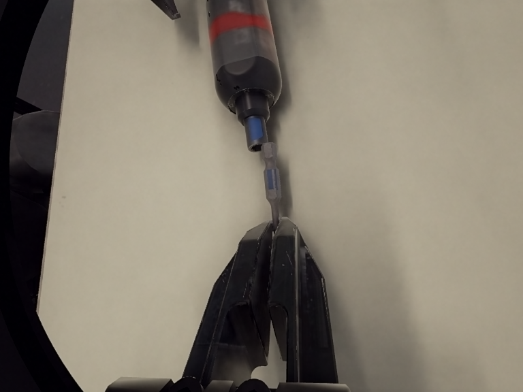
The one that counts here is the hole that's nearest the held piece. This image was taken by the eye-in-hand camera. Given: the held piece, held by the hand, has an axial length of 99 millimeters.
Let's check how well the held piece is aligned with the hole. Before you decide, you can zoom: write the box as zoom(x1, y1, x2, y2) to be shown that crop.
zoom(230, 120, 350, 240)
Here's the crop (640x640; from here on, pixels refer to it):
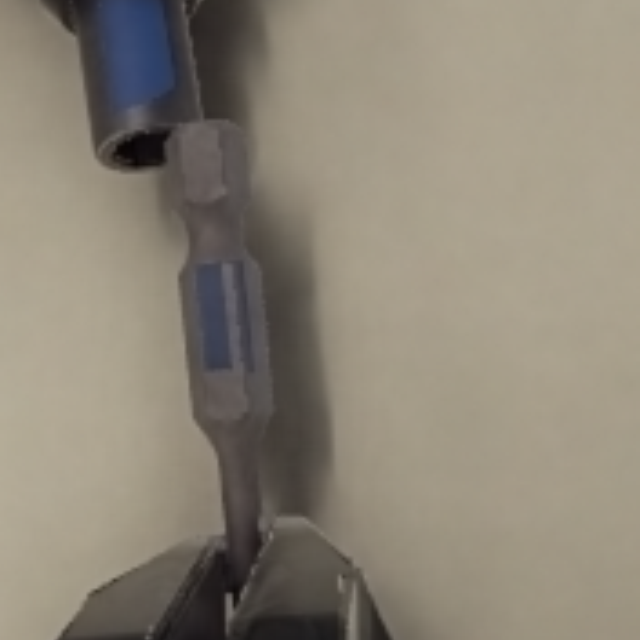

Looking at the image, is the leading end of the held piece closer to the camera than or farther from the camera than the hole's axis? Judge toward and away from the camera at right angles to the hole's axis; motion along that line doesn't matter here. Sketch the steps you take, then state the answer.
Leading end at [203, 126], hole at [151, 150]
Gap along the axis ≈ 0.8 mm
Pushed straight in, it lands at [201, 118]
Its miss has a component of 23.3 px closer to the camera
Scale that way ≈ 4.66 px/mm
Offset = 23.3 / 4.66 = 5.0 mm
So: closer

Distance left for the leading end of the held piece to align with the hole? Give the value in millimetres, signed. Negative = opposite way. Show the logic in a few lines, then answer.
Leading end at [203, 126], hole at [151, 150]
Gap along the axis ≈ 0.8 mm
Pushed straight in, it lands at [201, 118]
Its miss has a component of 55.3 px right
Scale that way ≈ 11.25 px/mm
Offset = 55.3 / 11.25 = 4.9 mm
So: 4.9

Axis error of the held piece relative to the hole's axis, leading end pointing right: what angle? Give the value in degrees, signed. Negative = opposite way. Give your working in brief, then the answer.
Leading end at [203, 126]
30 mm back along its center line: [238, 468]
If it were straight, that would be at [258, 461]
The difference has a component of 20.0 px left
At about 11.89 px/mm, that's 20.0 / 11.89 = 1.7 mm
Its tail end leans asin(1.7 / 30) = 3° that way, so its leading end points right
So: 3

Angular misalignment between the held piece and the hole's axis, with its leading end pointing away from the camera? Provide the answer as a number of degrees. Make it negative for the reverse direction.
-11

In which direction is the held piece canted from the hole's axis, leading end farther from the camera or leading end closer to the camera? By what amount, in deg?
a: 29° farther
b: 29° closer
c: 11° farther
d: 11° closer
d

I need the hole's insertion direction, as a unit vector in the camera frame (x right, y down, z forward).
[-0.15, -0.97, 0.22]

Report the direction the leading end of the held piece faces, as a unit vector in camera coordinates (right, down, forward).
[-0.10, -0.99, 0.02]
